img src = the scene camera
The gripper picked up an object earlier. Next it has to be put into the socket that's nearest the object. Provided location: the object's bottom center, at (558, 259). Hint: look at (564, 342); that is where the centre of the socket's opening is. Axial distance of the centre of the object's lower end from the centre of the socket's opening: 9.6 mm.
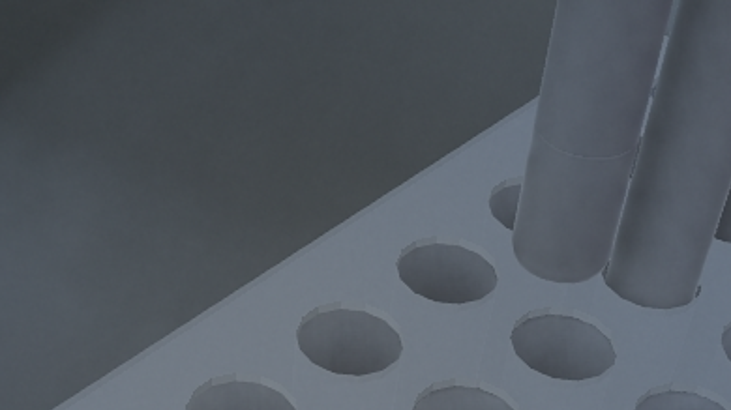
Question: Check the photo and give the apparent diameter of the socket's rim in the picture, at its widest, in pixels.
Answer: 108 px

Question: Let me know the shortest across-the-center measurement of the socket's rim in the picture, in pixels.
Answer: 71 px

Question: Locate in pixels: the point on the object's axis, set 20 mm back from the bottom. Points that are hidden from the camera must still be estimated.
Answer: (603, 54)

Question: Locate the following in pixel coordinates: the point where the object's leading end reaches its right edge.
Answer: (607, 269)

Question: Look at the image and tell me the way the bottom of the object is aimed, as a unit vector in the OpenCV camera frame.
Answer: [-0.07, 0.72, 0.69]

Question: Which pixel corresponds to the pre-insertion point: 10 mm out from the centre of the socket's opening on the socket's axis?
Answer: (585, 258)

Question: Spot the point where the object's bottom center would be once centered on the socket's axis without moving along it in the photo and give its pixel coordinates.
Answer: (584, 261)

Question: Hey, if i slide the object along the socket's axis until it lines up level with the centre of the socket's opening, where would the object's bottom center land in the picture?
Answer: (539, 340)

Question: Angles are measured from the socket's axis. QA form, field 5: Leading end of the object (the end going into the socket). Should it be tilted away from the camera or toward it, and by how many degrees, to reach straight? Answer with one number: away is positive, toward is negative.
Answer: 3°

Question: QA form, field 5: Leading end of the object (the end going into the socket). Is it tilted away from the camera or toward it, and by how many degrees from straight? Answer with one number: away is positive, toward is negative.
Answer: -3°

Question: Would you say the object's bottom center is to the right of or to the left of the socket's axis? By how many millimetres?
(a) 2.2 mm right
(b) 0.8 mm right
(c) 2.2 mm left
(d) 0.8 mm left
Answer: c

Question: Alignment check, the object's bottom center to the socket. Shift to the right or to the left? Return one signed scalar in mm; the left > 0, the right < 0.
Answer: -2.2

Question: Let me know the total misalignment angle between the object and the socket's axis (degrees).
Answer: 3°
